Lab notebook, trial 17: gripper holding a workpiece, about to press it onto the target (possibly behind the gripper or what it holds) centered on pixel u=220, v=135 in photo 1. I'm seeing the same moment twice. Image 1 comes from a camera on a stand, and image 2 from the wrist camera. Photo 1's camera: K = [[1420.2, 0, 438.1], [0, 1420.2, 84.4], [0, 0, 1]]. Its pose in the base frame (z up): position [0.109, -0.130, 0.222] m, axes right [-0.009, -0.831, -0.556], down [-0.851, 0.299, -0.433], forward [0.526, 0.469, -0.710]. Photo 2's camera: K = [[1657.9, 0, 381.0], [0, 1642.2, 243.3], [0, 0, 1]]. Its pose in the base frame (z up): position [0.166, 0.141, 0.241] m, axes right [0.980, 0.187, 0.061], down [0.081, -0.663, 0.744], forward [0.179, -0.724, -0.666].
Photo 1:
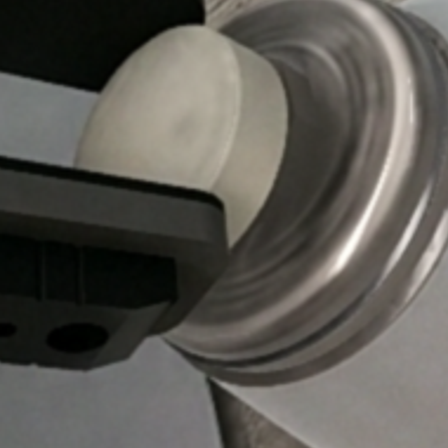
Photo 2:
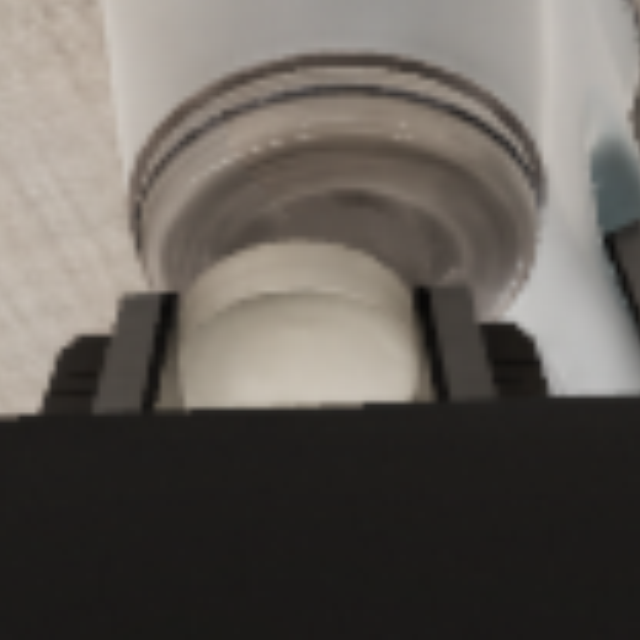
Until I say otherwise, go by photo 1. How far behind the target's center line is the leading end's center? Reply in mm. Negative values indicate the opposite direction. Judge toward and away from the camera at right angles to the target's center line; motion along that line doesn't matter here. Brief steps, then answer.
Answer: Photo 1: leading end at [199, 161], target at [220, 135]
Photo 2: leading end at [297, 328], target at [343, 302]
Let g be the gap along the axis, d the offset away from photo 1's camera, and s the offset downward in photo 1
s ≈ 4.1 mm
In photo 1 it looks 0.5 mm out along the axis: 0.78 g + 0.63 d - 0.01 s = 0.5
In photo 2 it looks 3.0 mm out along the axis: 0.77 g - 0.41 d - 0.49 s = 3.0
Solving: g = 4.2 mm, d = -4.3 mm
Answer: -4.3
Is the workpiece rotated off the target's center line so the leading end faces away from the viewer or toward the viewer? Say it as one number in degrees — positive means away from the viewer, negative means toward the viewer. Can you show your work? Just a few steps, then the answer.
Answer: Leading end at [199, 161]
10 mm back along its center line: [137, 132]
If it were straight, that would be at [143, 128]
The difference has a component of 2.8 px away from the viewer
At about 5.04 px/mm, that's 2.8 / 5.04 = 0.6 mm
Its tail end leans asin(0.6 / 10) = 3° that way, so its leading end points toward the viewer
Answer: -3
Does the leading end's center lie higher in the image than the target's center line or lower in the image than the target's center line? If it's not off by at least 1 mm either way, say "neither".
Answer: lower
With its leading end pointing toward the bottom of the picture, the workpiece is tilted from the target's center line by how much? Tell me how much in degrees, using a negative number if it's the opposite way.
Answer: -4
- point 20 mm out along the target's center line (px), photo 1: [108, 66]
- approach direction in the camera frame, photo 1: [0.56, 0.43, 0.71]
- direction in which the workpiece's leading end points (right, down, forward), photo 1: [0.63, 0.38, 0.68]
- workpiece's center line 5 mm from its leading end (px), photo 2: [298, 356]
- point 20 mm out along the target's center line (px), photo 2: [351, 428]
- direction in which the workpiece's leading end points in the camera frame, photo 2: [-0.05, -0.68, 0.73]
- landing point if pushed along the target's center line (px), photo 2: [297, 302]
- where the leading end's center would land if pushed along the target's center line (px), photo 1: [222, 174]
